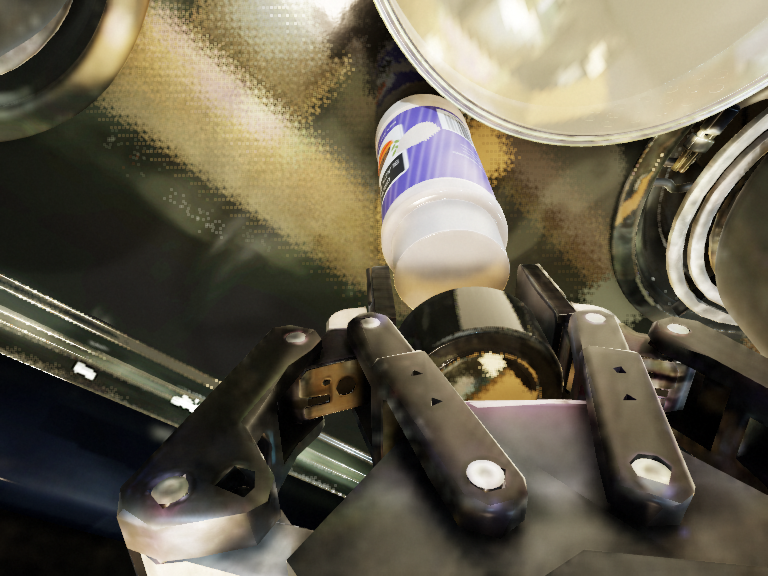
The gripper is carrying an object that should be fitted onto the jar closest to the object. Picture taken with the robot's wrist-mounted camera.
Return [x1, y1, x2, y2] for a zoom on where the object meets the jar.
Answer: [300, 140, 610, 450]
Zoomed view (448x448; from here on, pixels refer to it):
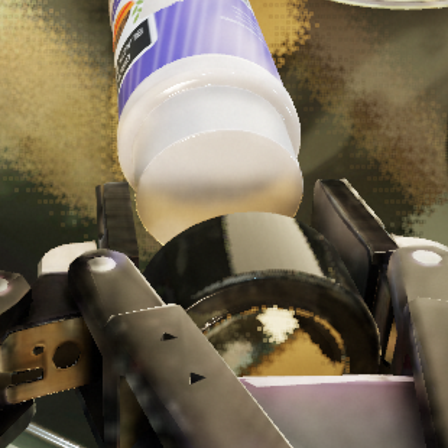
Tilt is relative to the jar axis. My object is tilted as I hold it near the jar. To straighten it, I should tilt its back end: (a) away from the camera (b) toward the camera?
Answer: a
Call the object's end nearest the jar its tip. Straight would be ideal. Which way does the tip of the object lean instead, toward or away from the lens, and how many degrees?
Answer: Away from the lens, 11°
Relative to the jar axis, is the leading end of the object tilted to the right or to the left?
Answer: Left
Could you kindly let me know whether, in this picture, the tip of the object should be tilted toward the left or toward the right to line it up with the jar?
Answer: The tip should be tilted toward the right.
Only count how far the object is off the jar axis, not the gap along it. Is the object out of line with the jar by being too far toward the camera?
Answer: No
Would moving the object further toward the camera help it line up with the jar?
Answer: Yes
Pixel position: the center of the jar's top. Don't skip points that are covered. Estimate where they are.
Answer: x=219, y=199
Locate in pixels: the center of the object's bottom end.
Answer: x=240, y=303
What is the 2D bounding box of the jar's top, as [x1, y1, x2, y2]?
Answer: [135, 130, 303, 258]
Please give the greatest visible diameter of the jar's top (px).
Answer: 169 px
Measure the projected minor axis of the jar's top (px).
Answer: 126 px
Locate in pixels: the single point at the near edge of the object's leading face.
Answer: x=221, y=214
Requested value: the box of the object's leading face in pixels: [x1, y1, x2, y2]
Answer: [135, 211, 347, 382]
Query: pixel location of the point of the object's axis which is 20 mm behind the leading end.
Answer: x=261, y=370
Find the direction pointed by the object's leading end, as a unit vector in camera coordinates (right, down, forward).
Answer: [-0.04, -0.50, 0.86]
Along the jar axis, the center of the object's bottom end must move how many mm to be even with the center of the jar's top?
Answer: 25.6 mm
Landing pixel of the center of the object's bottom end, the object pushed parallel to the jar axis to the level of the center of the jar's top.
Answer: x=223, y=219
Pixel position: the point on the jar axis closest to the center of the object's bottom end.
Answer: x=236, y=282
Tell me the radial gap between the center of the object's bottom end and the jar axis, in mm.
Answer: 6.5 mm
